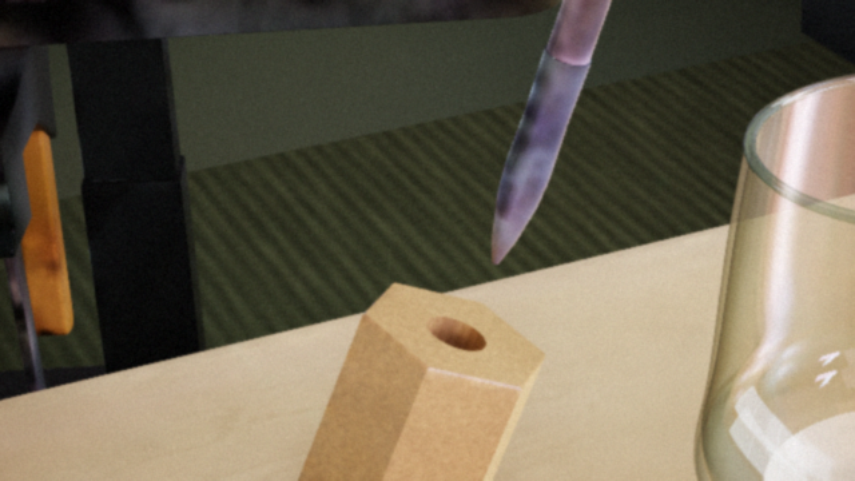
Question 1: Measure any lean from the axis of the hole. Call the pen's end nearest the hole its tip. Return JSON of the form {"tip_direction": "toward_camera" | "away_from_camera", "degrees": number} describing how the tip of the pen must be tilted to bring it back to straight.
{"tip_direction": "toward_camera", "degrees": 6.6}
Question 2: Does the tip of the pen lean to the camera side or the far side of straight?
It leans to the far side, by 6.6°.
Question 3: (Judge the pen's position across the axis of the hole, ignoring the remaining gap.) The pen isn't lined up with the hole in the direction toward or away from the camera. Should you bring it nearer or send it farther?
Nearer
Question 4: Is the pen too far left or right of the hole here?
right
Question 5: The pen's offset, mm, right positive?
1.9 mm
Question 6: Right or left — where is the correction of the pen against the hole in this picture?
Left
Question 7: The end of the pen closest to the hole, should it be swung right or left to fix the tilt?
It should be swung left.
